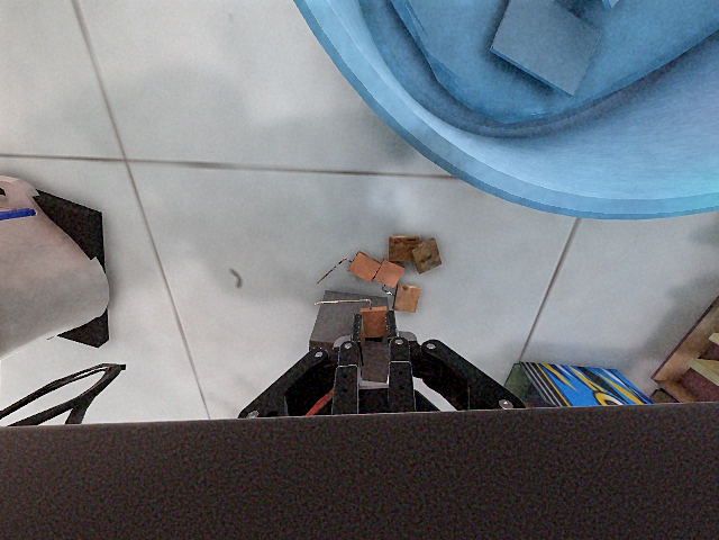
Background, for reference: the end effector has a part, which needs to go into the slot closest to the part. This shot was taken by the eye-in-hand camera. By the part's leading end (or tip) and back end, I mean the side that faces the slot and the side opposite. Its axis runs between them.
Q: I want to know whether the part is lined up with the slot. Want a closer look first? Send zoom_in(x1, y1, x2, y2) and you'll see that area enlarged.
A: zoom_in(310, 280, 430, 400)
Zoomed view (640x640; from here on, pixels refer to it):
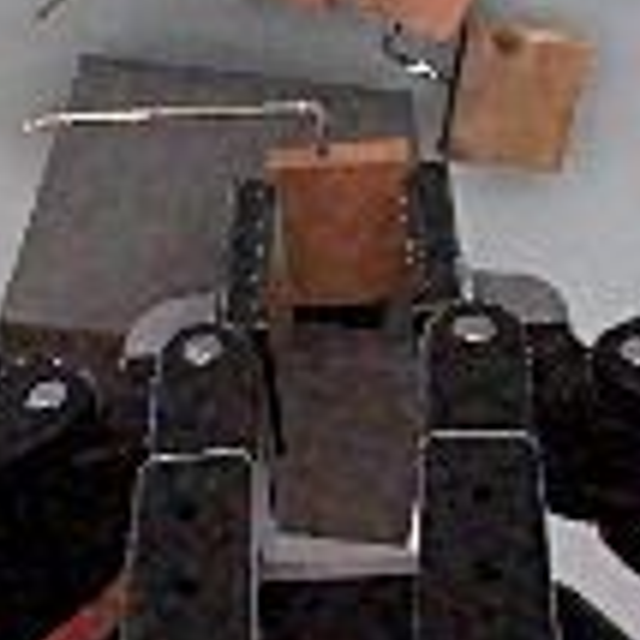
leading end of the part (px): (353, 291)
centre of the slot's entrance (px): (311, 303)
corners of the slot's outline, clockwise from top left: (235, 275), (388, 293), (390, 332), (232, 313)
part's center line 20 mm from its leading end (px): (340, 181)
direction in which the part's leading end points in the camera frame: [0.12, 0.92, 0.38]
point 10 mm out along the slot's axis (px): (320, 252)
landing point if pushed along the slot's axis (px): (349, 316)
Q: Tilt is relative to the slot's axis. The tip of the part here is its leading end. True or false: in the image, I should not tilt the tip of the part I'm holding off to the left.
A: False
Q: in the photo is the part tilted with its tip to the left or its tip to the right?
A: right
